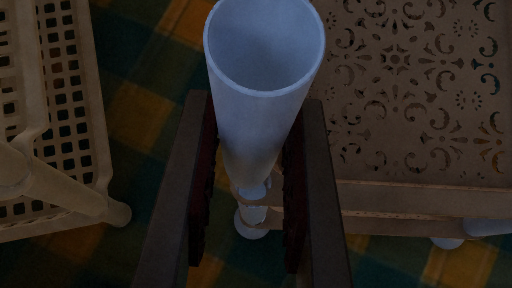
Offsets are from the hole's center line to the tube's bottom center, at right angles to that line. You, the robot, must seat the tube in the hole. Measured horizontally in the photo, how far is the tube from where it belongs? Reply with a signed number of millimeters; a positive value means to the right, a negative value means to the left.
-2.6 mm

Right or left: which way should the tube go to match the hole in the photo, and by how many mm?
Right, 2.6 mm

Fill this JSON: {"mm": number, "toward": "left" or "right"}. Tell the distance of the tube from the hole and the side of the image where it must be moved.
{"mm": 2.6, "toward": "right"}
